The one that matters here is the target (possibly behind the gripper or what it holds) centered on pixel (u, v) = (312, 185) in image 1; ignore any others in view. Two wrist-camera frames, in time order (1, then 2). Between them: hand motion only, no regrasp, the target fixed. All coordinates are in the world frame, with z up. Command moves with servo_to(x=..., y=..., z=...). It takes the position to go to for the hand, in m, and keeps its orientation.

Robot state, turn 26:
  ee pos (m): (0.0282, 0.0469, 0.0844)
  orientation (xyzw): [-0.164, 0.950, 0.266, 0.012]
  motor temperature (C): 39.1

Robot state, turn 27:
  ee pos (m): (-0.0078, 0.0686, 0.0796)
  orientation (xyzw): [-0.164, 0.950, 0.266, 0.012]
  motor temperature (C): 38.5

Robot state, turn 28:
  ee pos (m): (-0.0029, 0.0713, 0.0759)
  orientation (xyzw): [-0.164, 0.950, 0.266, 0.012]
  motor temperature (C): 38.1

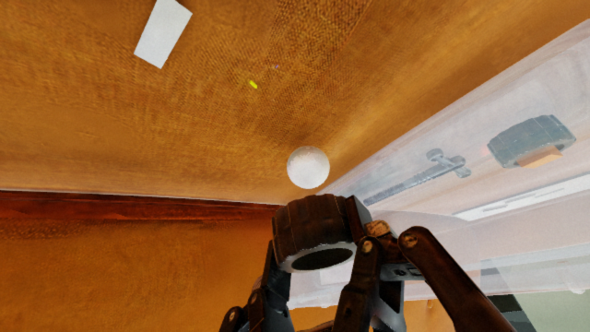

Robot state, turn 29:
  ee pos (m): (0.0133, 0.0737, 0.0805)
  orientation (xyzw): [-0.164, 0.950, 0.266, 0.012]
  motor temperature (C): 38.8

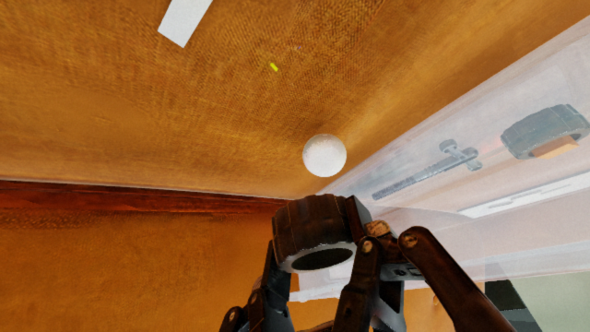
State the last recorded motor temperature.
38.8 C

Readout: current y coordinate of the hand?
0.0737

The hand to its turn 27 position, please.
servo_to(x=-0.0078, y=0.0686, z=0.0796)
